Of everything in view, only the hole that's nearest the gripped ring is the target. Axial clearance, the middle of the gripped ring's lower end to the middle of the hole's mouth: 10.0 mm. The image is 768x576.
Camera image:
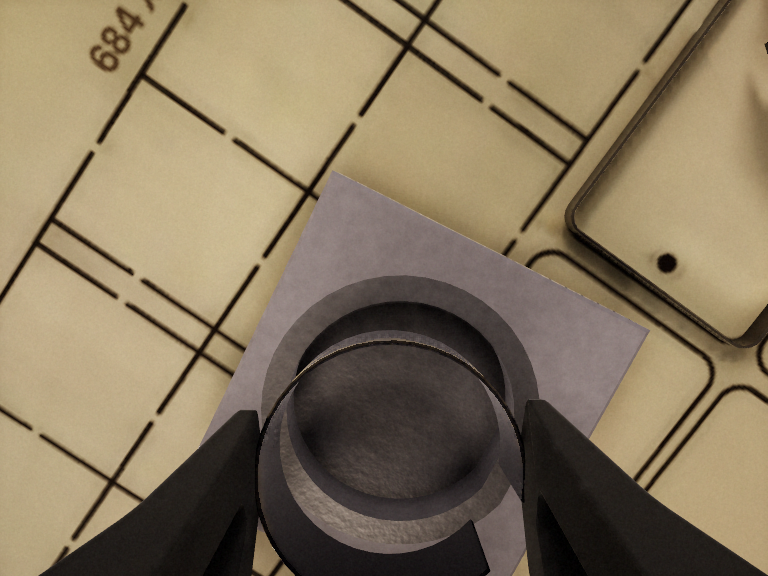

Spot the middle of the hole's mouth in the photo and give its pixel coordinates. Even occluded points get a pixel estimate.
(400, 413)
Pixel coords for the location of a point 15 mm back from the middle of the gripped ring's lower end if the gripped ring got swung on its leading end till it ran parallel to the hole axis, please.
(390, 475)
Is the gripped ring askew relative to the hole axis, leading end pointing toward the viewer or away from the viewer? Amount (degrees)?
7° away
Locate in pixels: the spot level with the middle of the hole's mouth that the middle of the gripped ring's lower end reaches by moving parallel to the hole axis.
(389, 426)
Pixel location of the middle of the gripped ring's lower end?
(389, 444)
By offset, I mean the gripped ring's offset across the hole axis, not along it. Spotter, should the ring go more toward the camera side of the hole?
Yes
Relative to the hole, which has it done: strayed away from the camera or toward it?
away
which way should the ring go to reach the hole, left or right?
right
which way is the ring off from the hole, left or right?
left
